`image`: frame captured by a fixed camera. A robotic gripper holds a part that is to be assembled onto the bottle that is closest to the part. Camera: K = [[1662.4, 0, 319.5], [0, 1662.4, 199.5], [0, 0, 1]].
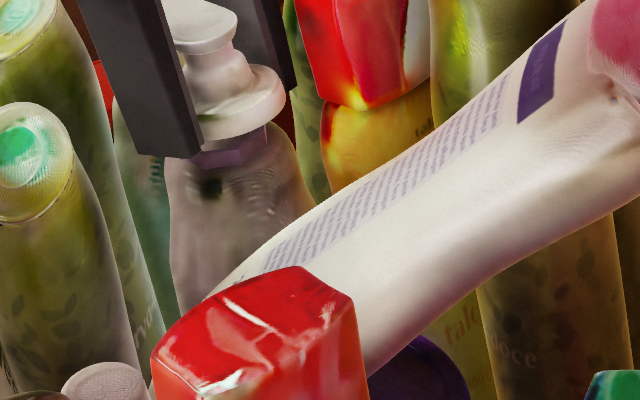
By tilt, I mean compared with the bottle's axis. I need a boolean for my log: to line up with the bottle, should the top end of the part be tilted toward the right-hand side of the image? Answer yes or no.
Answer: yes
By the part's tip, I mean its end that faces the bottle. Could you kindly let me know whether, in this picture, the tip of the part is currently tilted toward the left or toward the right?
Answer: The tip is tilted toward the right.
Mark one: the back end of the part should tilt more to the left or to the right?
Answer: right
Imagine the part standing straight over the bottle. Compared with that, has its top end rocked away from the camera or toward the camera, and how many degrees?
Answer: Away from the camera, 6 degrees.
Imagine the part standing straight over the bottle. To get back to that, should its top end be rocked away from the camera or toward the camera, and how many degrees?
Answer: Toward the camera, 6 degrees.
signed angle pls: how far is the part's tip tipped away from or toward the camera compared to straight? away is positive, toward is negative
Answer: -6°
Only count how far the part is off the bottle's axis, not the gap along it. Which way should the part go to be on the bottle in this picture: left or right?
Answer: left
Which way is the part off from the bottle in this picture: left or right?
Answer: right
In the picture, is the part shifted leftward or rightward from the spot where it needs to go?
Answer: It's shifted rightward.
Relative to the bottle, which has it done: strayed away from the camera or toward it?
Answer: toward
